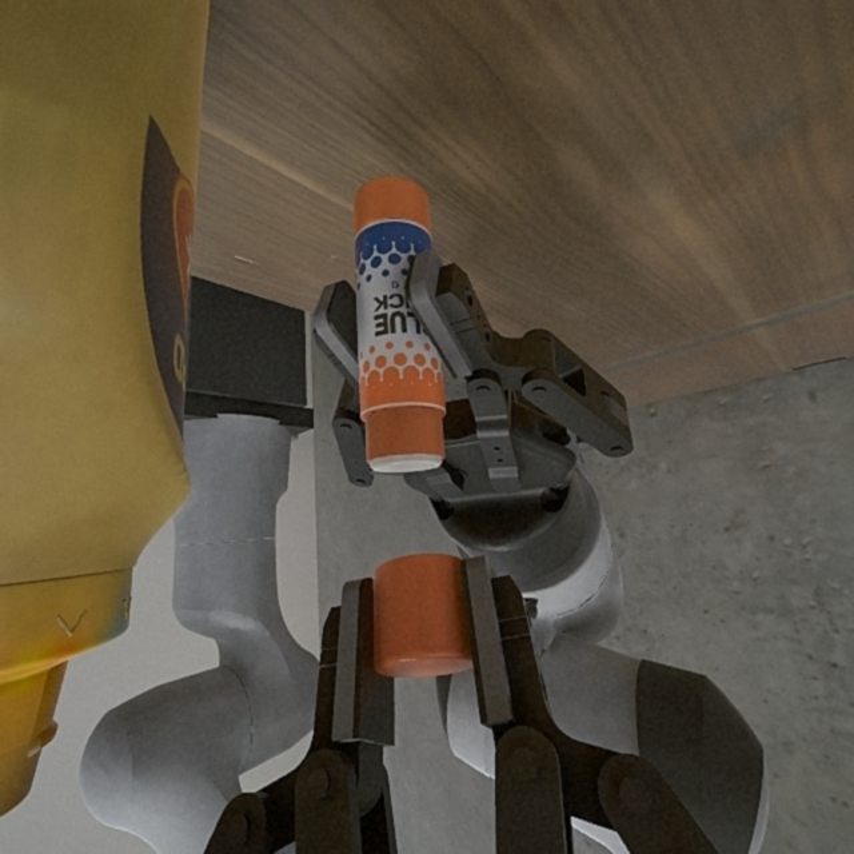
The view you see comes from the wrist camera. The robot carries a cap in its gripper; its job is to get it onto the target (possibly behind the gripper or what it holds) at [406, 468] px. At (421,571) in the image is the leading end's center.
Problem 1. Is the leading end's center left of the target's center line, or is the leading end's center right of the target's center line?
right

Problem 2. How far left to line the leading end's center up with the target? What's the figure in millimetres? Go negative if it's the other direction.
2.2

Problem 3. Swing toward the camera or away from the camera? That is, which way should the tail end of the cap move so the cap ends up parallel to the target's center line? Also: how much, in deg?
25 degrees away

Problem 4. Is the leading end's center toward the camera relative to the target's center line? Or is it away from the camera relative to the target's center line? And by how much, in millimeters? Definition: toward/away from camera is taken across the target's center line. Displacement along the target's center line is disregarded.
Unclear from this view: somewhere between 20.0 mm toward and 5.0 mm toward. I'd look again from closer, or from another side.
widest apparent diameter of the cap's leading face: 96 px
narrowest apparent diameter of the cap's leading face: 34 px
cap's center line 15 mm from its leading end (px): (425,628)
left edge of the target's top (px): (370,470)
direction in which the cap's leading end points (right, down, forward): [-0.08, -0.79, 0.60]
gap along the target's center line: 30.8 mm
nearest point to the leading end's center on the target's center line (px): (413,569)
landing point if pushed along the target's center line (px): (414,464)
